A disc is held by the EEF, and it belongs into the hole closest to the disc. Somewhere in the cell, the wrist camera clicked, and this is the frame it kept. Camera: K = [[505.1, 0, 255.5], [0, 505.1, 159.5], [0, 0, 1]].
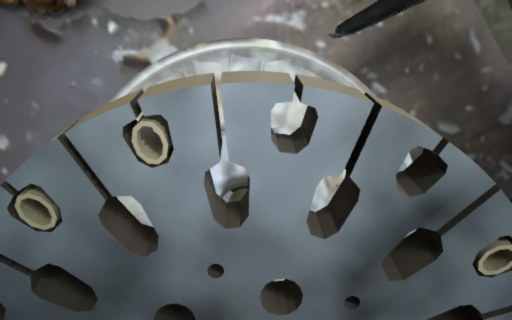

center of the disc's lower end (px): [245, 204]
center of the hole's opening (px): [245, 215]
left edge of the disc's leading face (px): [227, 204]
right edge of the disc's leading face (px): [262, 204]
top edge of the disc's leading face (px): [245, 188]
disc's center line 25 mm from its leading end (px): [246, 235]
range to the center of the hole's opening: 19.4 cm
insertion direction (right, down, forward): [-0.03, -0.15, 0.99]
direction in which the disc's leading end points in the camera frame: [-0.03, -0.33, 0.94]
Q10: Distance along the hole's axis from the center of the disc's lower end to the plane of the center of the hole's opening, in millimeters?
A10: Hard to tell from nearly end-on: roughly 0 to 18 mm. A side view would help.
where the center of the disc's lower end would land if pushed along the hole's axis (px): [245, 202]
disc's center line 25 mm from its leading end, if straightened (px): [245, 222]
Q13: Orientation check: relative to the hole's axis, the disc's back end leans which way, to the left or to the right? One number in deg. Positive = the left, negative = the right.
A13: -0.4
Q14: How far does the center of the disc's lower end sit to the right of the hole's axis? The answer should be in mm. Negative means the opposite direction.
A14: -0.2
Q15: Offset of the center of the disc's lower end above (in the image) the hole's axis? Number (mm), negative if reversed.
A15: +5.1
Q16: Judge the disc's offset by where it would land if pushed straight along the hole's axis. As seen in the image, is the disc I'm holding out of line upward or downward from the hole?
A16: upward
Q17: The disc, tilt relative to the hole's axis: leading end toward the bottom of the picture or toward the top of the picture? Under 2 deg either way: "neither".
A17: up
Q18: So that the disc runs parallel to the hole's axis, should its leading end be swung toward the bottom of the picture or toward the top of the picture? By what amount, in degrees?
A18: 10.6 deg down
